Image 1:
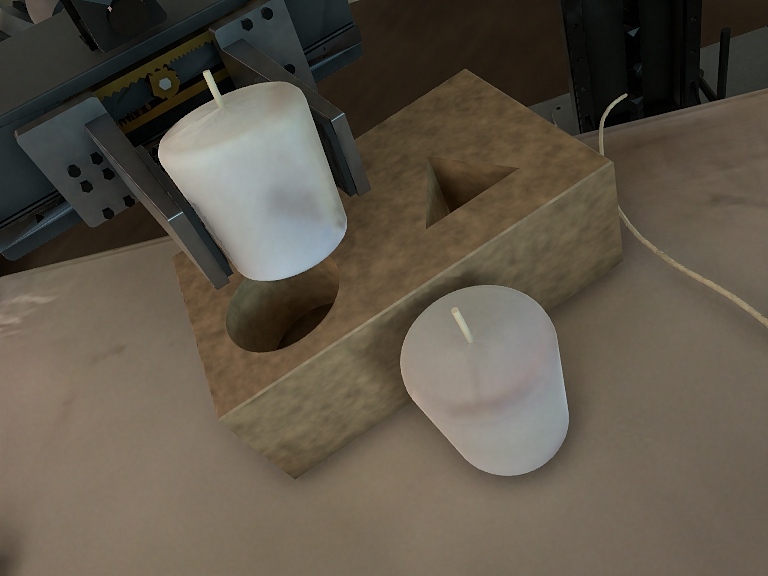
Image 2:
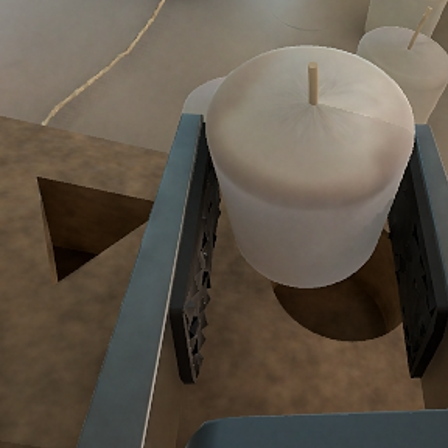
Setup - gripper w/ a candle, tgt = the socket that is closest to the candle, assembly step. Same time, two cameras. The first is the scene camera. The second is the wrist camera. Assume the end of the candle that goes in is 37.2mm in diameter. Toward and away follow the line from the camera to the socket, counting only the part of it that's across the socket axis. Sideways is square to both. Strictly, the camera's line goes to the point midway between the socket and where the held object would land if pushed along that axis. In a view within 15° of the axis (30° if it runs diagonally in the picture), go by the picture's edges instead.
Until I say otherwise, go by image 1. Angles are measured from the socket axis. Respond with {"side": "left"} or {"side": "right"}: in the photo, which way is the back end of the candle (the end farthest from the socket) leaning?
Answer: {"side": "right"}
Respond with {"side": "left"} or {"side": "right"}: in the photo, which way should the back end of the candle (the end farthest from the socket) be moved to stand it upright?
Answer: {"side": "left"}
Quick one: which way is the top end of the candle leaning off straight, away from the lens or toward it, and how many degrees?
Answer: Away from the lens, 6.9°
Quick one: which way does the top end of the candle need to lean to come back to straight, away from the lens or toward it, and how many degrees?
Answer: Toward the lens, 6.9°
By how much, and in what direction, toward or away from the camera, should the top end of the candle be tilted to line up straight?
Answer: 6.9° toward the camera
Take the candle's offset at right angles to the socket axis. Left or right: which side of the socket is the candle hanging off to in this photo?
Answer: right
